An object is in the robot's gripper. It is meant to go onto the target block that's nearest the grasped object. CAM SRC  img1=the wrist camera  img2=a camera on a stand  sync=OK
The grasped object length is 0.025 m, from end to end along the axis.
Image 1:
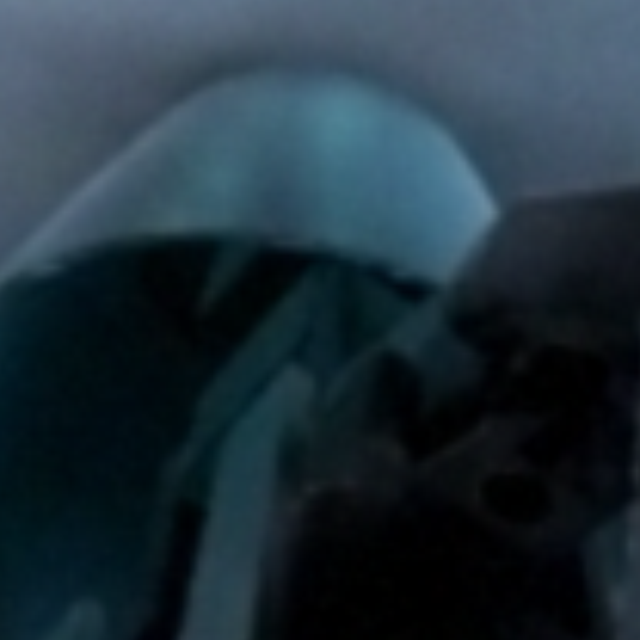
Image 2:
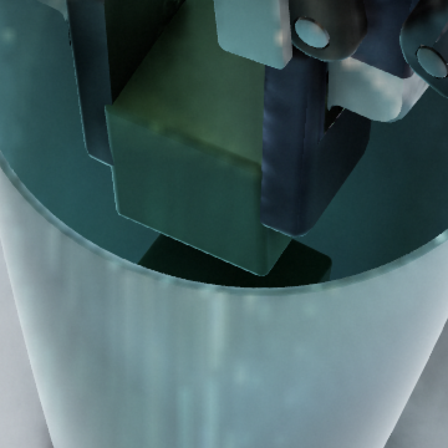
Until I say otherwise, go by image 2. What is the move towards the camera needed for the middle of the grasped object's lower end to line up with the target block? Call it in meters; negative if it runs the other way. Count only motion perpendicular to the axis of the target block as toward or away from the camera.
+0.003
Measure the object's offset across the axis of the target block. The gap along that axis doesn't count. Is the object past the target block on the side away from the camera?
Yes
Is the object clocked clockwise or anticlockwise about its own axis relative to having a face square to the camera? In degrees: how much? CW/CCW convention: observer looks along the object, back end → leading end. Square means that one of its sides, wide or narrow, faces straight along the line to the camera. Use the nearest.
32 degrees clockwise
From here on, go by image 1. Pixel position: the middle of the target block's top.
[319, 315]
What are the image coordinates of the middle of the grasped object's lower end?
[336, 384]
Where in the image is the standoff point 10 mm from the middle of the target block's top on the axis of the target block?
[314, 350]
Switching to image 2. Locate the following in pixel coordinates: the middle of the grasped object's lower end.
[232, 187]
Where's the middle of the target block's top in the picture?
[222, 276]
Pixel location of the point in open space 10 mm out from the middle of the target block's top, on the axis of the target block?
[226, 236]
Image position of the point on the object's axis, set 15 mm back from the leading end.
[228, 122]
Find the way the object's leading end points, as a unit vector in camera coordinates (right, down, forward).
[0.05, 0.59, 0.81]
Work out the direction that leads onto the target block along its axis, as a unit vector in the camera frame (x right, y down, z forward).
[-0.05, 0.59, 0.80]
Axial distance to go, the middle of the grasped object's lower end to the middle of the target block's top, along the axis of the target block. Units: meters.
0.017 m
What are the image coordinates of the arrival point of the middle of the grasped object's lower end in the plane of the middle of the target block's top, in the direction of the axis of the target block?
[224, 258]
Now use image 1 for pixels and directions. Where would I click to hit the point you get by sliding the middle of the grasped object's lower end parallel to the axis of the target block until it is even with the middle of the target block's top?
[343, 321]
